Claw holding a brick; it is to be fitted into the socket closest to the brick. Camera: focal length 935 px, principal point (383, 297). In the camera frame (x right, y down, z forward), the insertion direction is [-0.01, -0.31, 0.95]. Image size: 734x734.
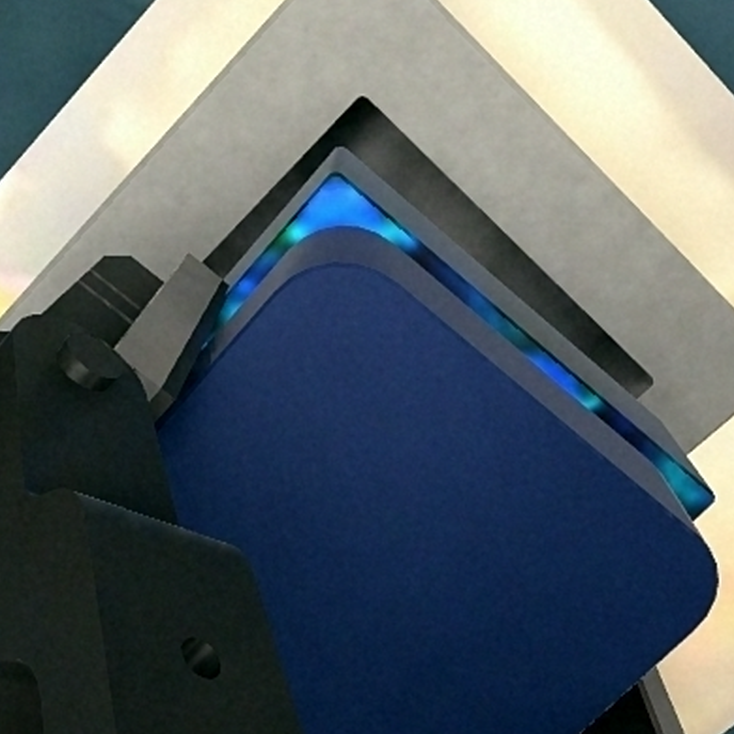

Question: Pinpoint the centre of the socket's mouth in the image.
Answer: (368, 386)

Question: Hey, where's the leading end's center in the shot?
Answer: (364, 442)

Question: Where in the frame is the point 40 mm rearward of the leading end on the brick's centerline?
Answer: (363, 603)

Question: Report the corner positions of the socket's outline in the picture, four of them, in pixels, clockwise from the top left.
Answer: (362, 92), (656, 381), (373, 628), (79, 391)

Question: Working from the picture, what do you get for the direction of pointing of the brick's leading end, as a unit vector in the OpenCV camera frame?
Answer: [-0.02, -0.29, 0.96]

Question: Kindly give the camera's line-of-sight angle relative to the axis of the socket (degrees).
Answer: 23.7 degrees

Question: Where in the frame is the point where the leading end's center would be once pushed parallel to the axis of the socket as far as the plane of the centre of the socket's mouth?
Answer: (365, 407)

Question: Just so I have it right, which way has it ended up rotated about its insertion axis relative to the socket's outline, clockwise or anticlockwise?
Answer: Anticlockwise

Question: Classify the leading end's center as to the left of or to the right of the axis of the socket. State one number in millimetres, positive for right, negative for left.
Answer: 0

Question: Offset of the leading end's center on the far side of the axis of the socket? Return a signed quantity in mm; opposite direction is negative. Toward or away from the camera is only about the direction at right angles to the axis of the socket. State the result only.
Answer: +4

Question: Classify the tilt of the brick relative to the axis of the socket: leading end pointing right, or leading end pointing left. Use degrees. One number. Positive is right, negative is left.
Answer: -0.5

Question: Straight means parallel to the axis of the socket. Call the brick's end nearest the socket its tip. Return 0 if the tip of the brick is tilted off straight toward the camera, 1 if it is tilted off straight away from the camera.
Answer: 1

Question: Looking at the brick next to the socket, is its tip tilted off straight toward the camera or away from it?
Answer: Its tip is tilted off away from the camera.

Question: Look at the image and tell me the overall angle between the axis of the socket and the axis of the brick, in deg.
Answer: 1.7 degrees
